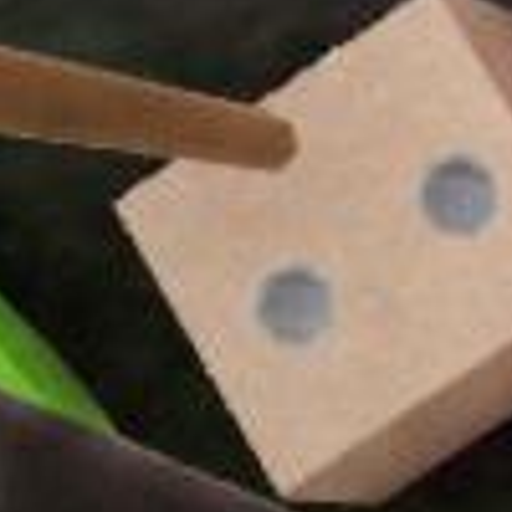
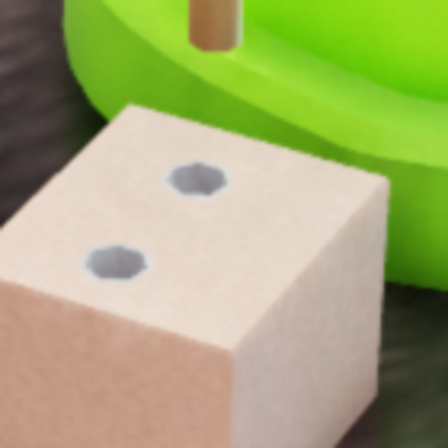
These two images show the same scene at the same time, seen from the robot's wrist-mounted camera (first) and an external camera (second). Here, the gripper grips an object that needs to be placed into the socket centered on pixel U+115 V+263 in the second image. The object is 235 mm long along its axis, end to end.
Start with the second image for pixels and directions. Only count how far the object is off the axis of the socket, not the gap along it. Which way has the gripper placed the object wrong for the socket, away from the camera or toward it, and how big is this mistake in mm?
Away from the camera, 2 mm.

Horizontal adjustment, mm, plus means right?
-8 mm

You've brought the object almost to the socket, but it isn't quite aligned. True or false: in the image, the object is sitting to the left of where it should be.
False

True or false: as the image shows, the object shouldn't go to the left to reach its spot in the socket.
False
